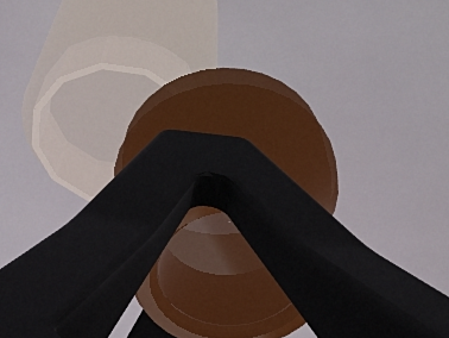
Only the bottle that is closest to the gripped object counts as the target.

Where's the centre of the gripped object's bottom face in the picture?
[223, 156]

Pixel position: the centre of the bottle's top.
[116, 138]

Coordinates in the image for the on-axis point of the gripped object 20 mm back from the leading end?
[229, 222]

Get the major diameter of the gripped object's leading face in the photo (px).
200

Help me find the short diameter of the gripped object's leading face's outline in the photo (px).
165

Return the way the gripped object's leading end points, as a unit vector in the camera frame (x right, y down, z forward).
[-0.05, -0.51, 0.86]

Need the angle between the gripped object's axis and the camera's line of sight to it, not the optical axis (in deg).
34

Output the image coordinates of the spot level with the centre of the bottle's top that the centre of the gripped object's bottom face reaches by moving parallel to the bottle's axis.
[223, 129]

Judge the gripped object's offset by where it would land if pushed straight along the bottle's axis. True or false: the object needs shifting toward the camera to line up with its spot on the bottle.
False

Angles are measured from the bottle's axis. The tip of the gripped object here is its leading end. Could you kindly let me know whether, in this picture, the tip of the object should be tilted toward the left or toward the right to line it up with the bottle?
The tip should be tilted toward the right.

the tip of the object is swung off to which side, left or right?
left

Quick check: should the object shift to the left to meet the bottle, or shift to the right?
It should shift to the left.

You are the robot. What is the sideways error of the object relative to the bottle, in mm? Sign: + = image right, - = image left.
+21.4 mm
